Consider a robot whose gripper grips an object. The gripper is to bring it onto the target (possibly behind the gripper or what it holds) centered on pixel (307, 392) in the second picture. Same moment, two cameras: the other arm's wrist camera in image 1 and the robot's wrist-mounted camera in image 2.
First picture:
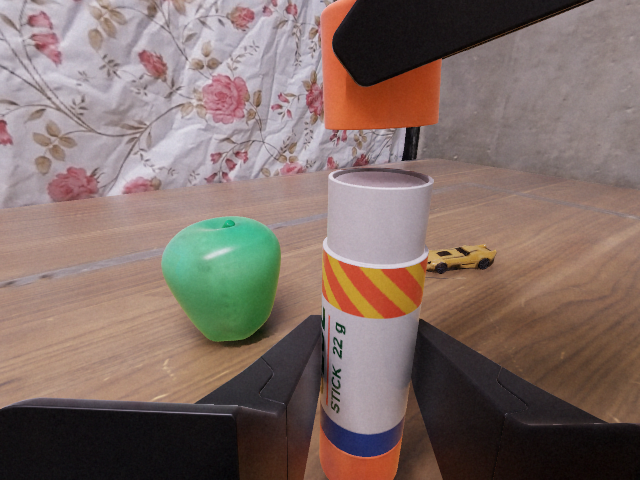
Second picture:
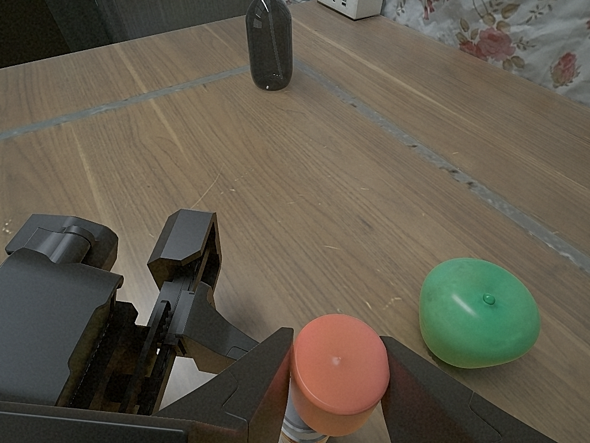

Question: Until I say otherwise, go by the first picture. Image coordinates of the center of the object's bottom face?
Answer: (379, 125)
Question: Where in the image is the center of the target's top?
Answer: (380, 176)
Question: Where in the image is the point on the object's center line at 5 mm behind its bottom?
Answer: (379, 103)
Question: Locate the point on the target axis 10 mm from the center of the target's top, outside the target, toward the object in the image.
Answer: (383, 132)
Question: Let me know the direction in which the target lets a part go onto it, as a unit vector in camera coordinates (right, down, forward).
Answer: [-0.02, 0.93, 0.37]
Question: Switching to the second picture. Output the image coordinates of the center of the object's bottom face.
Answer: (332, 387)
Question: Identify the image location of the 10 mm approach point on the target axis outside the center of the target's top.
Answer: (308, 385)
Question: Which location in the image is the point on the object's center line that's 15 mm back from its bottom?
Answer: (337, 370)
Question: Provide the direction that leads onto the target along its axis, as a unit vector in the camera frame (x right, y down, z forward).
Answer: [0.00, 0.64, 0.77]
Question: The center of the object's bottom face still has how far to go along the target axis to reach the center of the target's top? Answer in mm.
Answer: 11.0 mm
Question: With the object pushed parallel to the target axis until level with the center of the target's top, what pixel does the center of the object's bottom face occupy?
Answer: (329, 394)
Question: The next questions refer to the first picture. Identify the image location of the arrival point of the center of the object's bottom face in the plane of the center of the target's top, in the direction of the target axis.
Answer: (376, 170)
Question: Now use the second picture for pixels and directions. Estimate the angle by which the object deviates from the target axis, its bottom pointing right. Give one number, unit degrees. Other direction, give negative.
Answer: -1
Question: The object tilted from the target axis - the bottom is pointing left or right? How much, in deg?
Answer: 1° left
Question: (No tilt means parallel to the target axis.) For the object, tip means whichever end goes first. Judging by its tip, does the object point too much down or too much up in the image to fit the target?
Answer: down
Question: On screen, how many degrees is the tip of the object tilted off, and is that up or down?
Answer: 4°, down
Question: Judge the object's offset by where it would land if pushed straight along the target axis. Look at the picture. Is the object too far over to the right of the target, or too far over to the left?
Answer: right
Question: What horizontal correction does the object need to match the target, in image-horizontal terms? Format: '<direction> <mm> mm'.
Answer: left 7.7 mm
